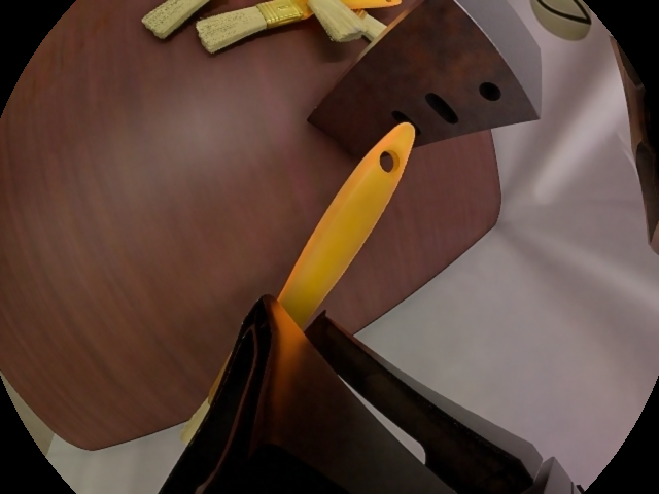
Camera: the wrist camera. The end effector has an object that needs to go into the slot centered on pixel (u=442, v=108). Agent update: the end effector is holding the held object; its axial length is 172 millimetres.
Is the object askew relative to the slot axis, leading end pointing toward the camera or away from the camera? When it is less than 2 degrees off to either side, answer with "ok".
toward
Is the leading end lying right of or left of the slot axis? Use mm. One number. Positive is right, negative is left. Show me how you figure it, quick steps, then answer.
Leading end at (410, 125), slot at (442, 108)
Gap along the axis ≈ 16.2 mm
Pushed straight in, it lands at (424, 97)
Its miss has a component of 20.8 px left
Scale that way ≈ 2.61 px/mm
Offset = 20.8 / 2.61 = 8.0 mm
So: -8.0
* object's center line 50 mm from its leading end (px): (334, 244)
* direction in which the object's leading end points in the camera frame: [0.53, -0.84, -0.05]
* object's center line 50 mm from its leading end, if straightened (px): (342, 249)
